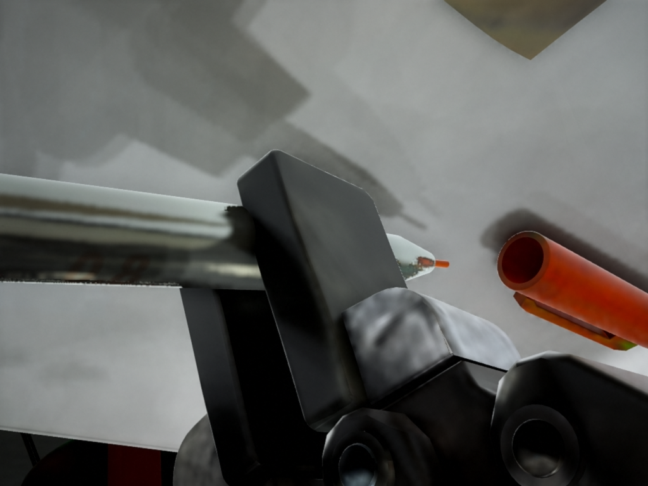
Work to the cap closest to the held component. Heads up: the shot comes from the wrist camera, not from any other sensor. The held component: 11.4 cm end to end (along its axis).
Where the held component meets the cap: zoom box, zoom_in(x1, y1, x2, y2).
zoom_in(350, 180, 620, 450)
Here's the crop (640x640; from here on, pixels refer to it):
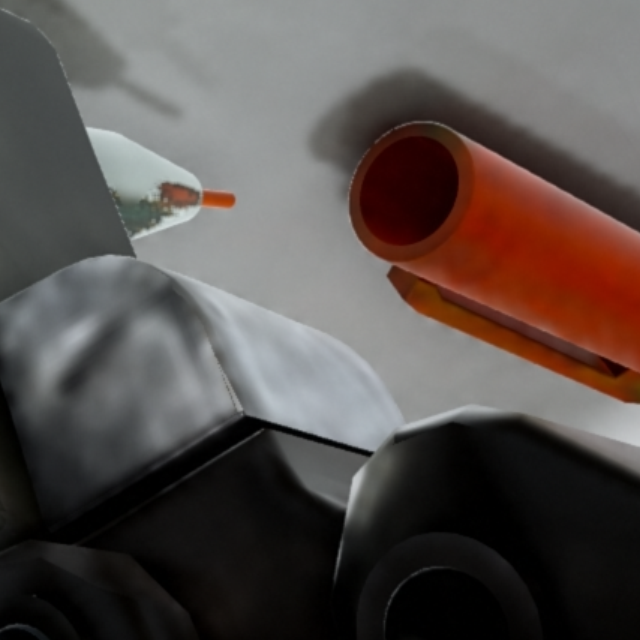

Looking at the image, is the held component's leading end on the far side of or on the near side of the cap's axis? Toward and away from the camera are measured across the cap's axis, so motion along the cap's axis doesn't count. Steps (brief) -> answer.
Leading end at (228, 200), cap at (408, 190)
Gap along the axis ≈ 14.9 mm
Pushed straight in, it lands at (335, 247)
Its miss has a component of 40.4 px to the far side
Scale that way ≈ 9.5 px/mm
Offset = 40.4 / 9.5 = 4.3 mm
Final answer: Far side

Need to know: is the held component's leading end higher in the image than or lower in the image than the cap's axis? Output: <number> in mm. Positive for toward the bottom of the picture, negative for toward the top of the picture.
7.0

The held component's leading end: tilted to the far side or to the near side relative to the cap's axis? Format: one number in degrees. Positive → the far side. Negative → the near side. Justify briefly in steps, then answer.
Leading end at (228, 200)
10 mm back along its center line: (167, 195)
If it were straight, that would be at (147, 164)
The difference has a component of 26.0 px to the near side
At about 9.33 px/mm, that's 26.0 / 9.33 = 2.8 mm
Its tail end leans asin(2.8 / 10) = 16° that way, so its leading end points to the far side
Final answer: 16

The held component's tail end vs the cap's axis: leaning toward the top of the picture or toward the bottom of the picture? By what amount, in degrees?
8° down

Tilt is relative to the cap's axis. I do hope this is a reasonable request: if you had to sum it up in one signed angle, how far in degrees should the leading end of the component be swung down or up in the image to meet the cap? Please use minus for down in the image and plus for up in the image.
-8°
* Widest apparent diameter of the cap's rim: 115 px
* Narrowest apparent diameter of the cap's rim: 93 px
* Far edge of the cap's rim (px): (366, 172)
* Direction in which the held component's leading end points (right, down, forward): [0.59, 0.06, 0.80]
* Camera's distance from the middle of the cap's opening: 15.8 cm
